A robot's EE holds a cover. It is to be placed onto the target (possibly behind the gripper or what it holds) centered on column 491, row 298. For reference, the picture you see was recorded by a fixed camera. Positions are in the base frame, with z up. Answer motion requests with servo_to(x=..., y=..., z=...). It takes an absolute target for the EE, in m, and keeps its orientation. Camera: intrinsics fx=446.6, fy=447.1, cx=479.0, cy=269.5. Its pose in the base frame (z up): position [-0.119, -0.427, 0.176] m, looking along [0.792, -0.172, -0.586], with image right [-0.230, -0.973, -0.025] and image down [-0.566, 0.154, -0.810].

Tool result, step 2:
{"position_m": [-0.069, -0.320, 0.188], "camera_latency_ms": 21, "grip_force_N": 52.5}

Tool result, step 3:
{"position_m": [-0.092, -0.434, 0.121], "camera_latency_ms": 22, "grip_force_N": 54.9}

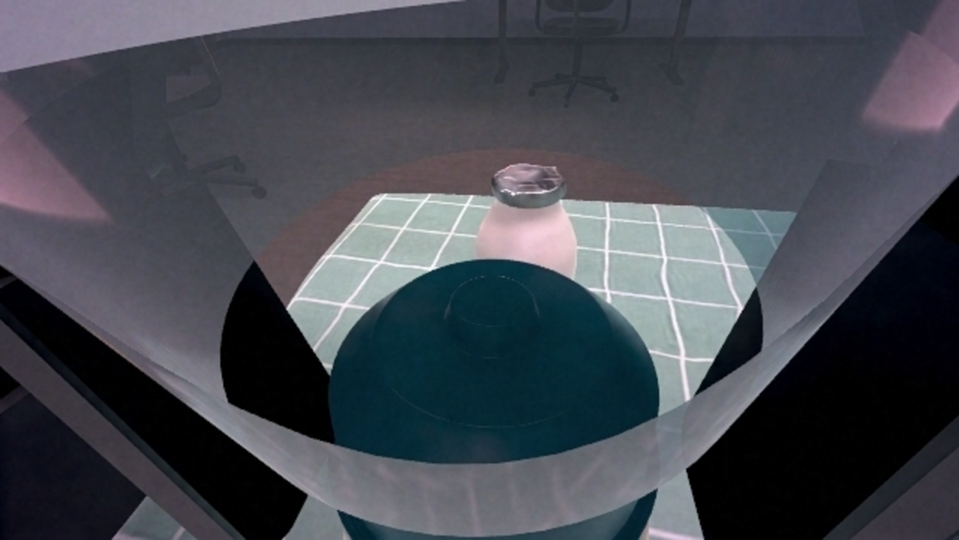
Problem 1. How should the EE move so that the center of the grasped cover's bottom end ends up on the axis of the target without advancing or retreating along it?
servo_to(x=-0.086, y=-0.436, z=0.121)
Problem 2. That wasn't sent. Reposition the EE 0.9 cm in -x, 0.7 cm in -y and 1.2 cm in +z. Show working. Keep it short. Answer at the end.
Now at [-0.092, -0.434, 0.121]
Move by [-0.009, -0.007, 0.012]
x: -0.092 - 0.009 = -0.101
y: -0.434 - 0.007 = -0.441
z: 0.121 + 0.012 = 0.133
=> servo_to(x=-0.101, y=-0.441, z=0.133)
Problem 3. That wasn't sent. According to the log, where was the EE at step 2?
[-0.069, -0.320, 0.188]
